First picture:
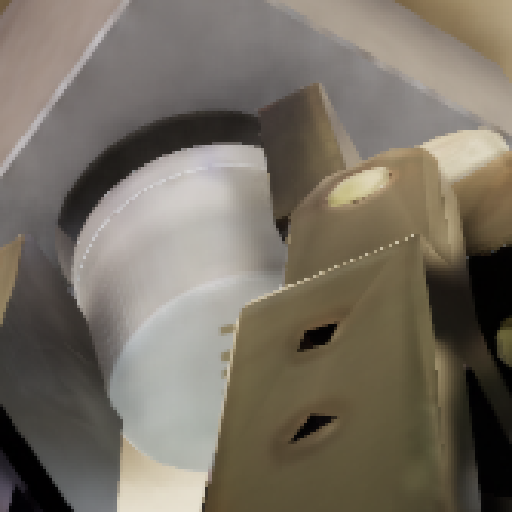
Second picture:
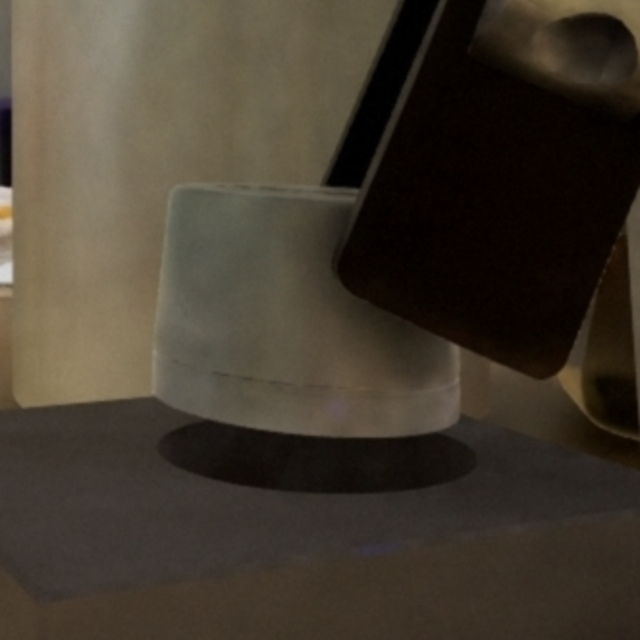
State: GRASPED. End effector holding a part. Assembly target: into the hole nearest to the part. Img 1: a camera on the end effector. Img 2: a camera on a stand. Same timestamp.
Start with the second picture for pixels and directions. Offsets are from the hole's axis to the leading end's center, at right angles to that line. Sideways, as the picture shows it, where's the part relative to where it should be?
Too far left

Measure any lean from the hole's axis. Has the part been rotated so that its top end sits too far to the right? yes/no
yes

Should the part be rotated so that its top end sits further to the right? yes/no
no

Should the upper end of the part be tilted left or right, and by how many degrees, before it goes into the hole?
Left, 3 degrees
